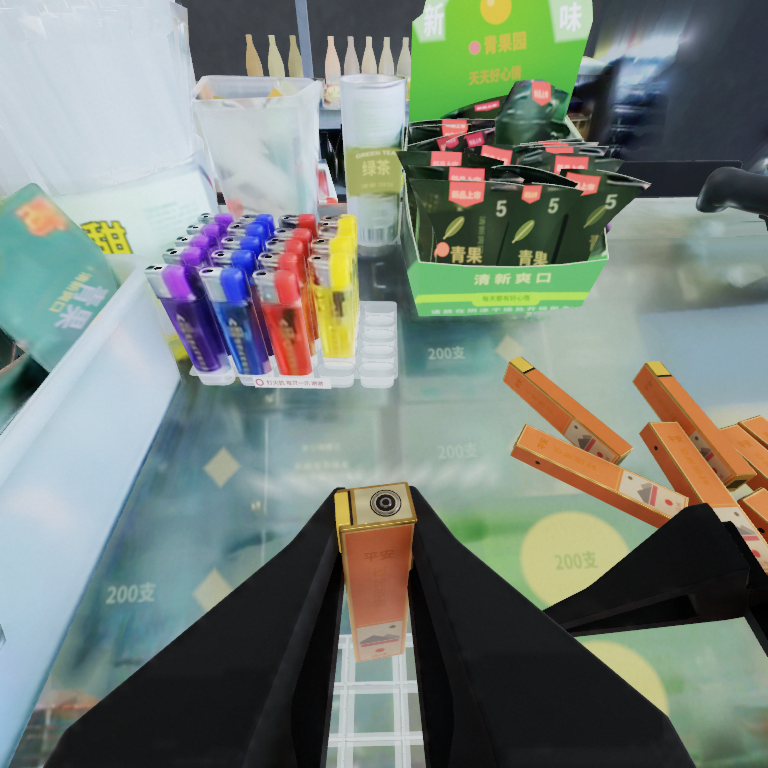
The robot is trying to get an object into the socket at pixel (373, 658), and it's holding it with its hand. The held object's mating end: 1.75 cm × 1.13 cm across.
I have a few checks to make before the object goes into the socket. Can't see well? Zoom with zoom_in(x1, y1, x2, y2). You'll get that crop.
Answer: zoom_in(280, 540, 450, 710)
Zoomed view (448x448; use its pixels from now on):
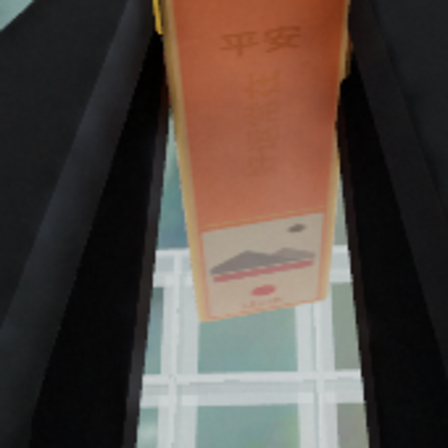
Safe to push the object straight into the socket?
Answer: No. Swing the object's top 9° toward the bottom of the picture, pivoting on its bottom. Twist it 7° clockwise, as seen from its top. Shift the object 2 mm left and 5 mm toward the bottom of the picture. Then guide it straight in.
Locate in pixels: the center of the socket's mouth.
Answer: [246, 312]
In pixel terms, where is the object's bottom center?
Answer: [258, 265]
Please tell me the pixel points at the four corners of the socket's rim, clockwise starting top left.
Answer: [180, 258], [310, 253], [316, 370], [177, 376]
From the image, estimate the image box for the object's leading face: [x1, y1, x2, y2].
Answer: [190, 209, 329, 325]
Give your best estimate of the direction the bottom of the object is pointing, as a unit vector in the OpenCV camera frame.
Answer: [0.00, 0.79, 0.61]
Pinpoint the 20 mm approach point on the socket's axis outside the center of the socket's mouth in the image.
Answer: [245, 284]
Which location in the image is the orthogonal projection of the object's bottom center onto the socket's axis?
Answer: [246, 308]
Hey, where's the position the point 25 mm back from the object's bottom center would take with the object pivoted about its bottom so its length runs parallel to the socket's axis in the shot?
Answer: [258, 221]
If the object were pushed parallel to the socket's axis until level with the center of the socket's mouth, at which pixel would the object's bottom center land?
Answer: [258, 270]
